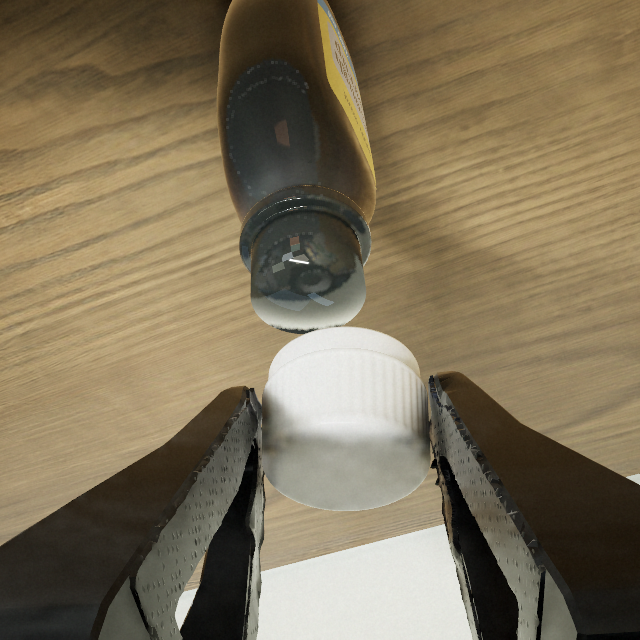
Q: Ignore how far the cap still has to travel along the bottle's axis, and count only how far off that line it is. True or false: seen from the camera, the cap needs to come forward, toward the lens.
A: True
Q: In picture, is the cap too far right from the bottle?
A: Yes
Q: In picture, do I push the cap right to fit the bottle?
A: No
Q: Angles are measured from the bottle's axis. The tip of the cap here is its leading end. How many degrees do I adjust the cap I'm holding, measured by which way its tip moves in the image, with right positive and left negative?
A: -3°
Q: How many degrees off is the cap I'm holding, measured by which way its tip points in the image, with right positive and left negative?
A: 3°
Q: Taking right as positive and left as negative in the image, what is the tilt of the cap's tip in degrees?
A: 3°
